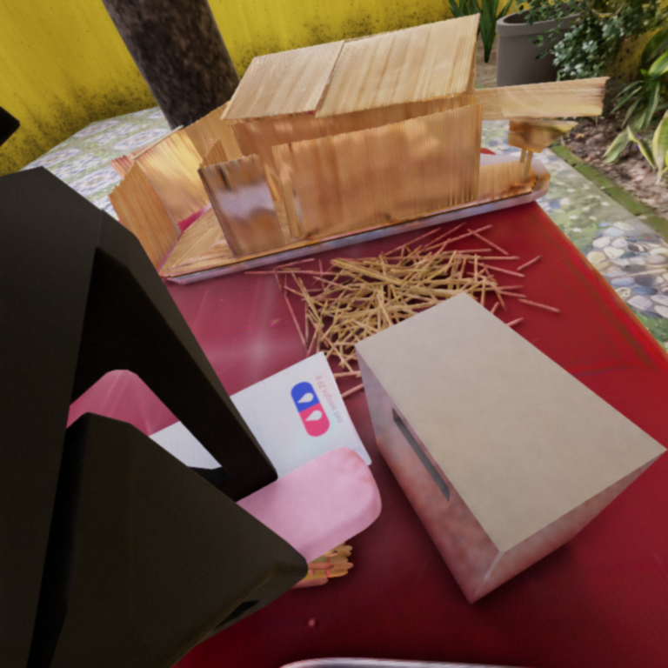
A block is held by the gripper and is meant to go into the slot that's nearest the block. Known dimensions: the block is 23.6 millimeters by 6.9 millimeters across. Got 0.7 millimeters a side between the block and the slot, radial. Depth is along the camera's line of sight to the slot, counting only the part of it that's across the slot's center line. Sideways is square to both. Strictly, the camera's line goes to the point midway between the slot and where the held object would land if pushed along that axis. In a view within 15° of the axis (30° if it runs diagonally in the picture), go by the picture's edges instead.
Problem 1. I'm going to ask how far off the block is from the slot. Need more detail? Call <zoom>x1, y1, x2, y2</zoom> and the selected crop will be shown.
<zoom>170, 348, 490, 668</zoom>
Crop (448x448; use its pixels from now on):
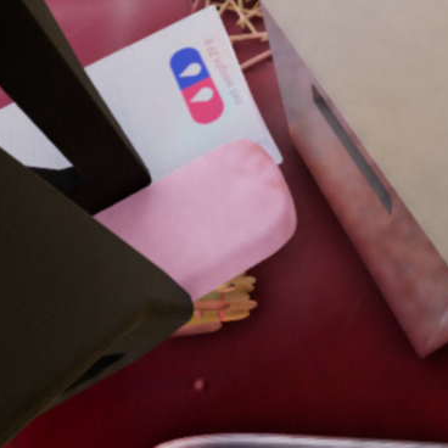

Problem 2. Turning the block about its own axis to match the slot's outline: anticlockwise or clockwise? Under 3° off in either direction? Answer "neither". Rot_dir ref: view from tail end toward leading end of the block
clockwise

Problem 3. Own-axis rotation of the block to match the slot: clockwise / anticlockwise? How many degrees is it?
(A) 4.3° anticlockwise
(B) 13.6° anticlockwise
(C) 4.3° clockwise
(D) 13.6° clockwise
D

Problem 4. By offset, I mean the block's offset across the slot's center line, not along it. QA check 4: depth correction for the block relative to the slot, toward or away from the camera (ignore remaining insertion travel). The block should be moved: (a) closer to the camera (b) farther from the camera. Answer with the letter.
a

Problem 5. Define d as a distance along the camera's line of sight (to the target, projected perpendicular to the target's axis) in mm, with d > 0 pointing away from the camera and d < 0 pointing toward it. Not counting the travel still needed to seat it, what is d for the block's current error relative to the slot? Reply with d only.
14.5

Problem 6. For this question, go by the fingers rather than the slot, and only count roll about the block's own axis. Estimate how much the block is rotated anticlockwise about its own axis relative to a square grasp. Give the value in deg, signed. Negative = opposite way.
+14.1

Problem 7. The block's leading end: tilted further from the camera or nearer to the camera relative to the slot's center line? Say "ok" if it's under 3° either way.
ok

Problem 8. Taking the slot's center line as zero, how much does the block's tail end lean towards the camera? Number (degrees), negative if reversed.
-1.4
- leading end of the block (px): (281, 173)
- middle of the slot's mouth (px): (347, 143)
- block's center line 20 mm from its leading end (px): (193, 223)
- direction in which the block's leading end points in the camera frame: [0.89, -0.44, 0.14]
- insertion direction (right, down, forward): [0.90, -0.42, 0.16]
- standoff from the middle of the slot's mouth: 11.9 mm
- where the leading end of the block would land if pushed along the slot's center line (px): (331, 146)
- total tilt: 1.8°
